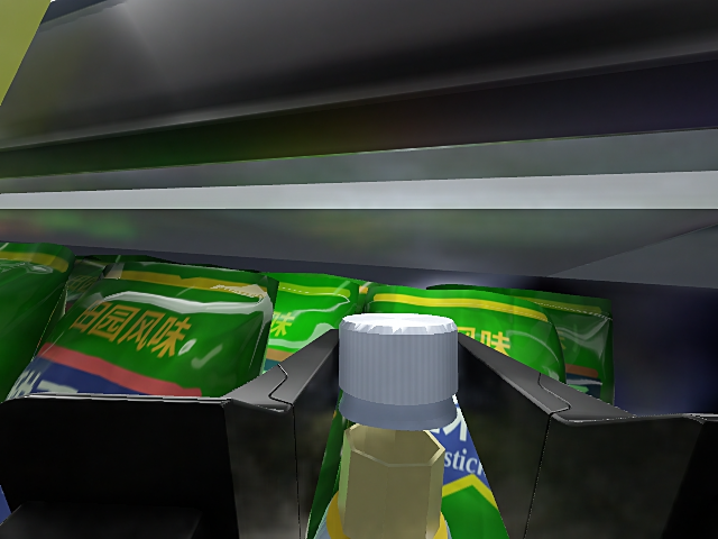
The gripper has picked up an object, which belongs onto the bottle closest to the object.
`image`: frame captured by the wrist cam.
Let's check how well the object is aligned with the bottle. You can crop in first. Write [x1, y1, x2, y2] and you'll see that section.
[350, 290, 570, 510]
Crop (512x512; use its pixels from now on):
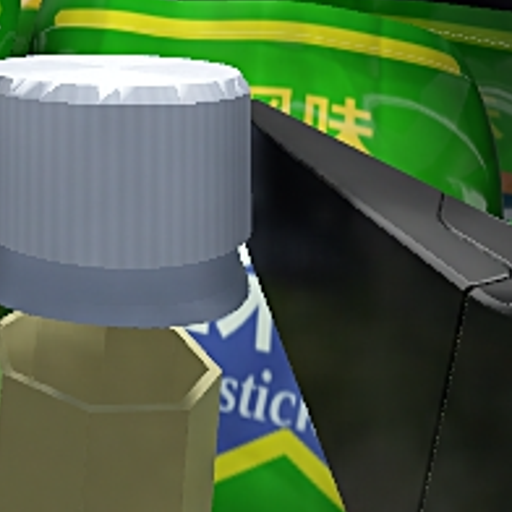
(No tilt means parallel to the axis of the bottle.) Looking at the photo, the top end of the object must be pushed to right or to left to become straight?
right
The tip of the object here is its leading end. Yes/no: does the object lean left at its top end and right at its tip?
yes
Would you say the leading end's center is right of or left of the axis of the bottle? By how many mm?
0 mm
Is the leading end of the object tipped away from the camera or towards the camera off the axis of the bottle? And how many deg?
2° away
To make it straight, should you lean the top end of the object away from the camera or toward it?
away
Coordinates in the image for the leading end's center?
(109, 263)
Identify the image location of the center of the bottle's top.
(100, 348)
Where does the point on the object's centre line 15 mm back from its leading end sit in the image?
(109, 151)
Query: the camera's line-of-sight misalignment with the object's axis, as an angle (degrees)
69
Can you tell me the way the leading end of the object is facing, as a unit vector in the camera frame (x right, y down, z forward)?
[-0.01, 1.00, -0.04]
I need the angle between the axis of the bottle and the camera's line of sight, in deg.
66
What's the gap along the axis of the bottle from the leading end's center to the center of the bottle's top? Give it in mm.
11 mm
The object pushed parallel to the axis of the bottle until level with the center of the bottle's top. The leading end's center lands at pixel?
(101, 347)
